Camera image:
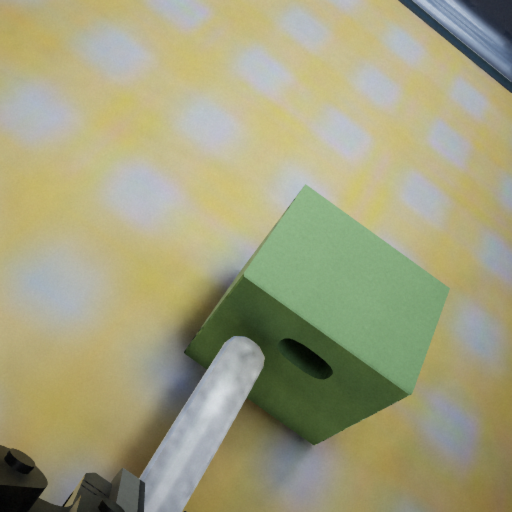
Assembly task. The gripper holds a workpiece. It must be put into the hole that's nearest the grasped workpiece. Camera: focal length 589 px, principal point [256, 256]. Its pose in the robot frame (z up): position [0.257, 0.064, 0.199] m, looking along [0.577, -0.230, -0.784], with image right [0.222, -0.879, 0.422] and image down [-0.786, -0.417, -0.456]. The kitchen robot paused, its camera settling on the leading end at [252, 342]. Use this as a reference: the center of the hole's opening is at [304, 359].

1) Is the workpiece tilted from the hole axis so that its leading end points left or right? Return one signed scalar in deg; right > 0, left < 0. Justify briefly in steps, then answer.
Leading end at [252, 342]
50 mm back along its center line: [162, 481]
If it were straight, that would be at [166, 482]
The difference has a component of 3.4 px left
At about 3.82 px/mm, that's 3.4 / 3.82 = 0.9 mm
Its rear end leans asin(0.9 / 50) = 1° that way, so its leading end points right
So: 1

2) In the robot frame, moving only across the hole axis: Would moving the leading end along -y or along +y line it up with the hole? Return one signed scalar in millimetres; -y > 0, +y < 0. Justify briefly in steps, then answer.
Move right ≈ 16.8 mm, along [-0.26, -0.94, 0.23]
Move farther from the camera ≈ -1.5 mm, along [-0.06, -0.22, -0.97]
y: 16.8 × -0.94 + -1.5 × -0.22 = -15.5 mm
So: 15.5

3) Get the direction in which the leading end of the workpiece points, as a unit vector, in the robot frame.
[0.96, -0.28, 0.02]

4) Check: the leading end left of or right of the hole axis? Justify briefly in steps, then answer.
Leading end at [252, 342], hole at [304, 359]
Gap along the axis ≈ 3.3 mm
Pushed straight in, it lands at [256, 334]
Its miss has a component of 53.8 px left
Scale that way ≈ 3.19 px/mm
Offset = 53.8 / 3.19 = 16.9 mm
So: Left

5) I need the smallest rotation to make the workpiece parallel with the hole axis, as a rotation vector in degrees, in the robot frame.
[0, 1, 1]

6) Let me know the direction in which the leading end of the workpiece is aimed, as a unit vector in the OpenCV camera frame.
[0.47, -0.65, 0.61]
